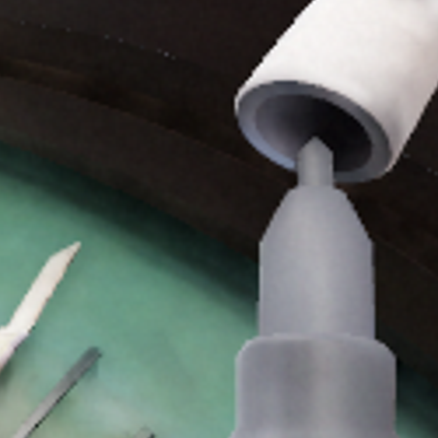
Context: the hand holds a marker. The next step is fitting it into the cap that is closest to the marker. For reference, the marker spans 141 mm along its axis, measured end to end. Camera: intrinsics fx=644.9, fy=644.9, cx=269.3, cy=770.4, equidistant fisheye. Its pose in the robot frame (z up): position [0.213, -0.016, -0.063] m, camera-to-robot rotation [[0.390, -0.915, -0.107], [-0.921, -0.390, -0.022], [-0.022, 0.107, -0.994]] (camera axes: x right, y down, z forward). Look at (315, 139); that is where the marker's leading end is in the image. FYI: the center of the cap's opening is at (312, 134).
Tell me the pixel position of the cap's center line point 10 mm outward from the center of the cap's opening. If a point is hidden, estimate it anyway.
(269, 207)
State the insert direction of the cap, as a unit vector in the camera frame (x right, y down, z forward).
[0.38, -0.89, -0.25]
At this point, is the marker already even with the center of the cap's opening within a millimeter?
yes
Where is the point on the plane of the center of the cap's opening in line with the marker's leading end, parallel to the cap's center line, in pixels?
(316, 137)
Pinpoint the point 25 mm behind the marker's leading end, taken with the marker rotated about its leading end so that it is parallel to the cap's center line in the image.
(199, 350)
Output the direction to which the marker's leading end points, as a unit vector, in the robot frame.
[0.87, 0.36, 0.35]
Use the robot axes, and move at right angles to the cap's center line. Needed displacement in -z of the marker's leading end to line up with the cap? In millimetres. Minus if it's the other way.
-0.2
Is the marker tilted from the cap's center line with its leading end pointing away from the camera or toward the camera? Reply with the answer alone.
toward
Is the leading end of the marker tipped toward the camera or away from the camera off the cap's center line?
toward
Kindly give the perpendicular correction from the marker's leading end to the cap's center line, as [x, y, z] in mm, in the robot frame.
[0.0, 0.4, 0.2]
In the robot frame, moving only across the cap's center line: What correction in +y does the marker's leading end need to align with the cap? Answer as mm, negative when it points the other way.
0.4
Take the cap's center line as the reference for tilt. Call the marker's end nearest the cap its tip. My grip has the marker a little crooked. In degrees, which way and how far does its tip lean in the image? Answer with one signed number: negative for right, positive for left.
24°
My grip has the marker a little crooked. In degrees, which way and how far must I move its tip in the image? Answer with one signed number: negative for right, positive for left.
-24°
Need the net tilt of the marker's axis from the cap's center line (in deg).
25°
